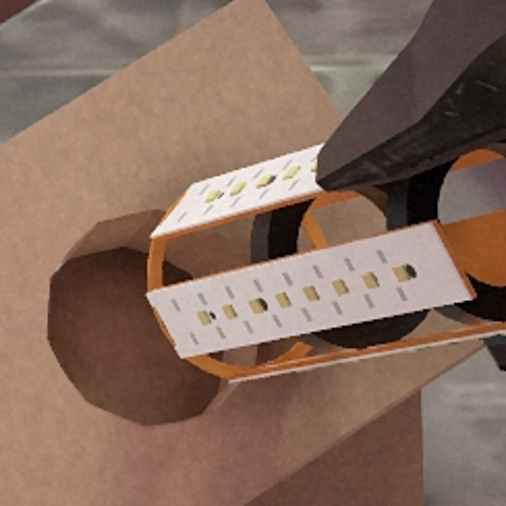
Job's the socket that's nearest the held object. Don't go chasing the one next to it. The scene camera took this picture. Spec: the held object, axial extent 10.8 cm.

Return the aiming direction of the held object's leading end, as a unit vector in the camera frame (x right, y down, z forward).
[-0.38, 0.09, 0.92]
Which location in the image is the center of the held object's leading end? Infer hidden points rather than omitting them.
[239, 278]
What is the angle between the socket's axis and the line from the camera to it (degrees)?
15°
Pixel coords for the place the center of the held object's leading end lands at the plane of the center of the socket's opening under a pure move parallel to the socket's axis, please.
[231, 286]
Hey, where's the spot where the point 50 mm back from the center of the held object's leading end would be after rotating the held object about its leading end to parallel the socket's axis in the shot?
[297, 224]
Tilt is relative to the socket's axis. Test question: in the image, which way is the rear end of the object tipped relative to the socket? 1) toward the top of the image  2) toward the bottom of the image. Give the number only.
2
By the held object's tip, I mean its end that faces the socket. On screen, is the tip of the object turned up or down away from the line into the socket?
up
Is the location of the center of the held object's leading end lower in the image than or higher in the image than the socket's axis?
higher
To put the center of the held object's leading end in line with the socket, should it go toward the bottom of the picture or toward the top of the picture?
down
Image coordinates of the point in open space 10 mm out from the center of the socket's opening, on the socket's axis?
[163, 307]
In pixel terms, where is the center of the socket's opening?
[154, 317]
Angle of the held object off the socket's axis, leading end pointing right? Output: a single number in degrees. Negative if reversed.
-15
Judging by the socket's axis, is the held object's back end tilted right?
yes
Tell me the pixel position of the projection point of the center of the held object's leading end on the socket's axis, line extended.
[161, 309]
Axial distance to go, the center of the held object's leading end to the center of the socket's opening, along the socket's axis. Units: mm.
Unclear when looking along the axis: probably 0 to 44 mm. A look from the side would help.
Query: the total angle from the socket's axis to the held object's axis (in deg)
15°
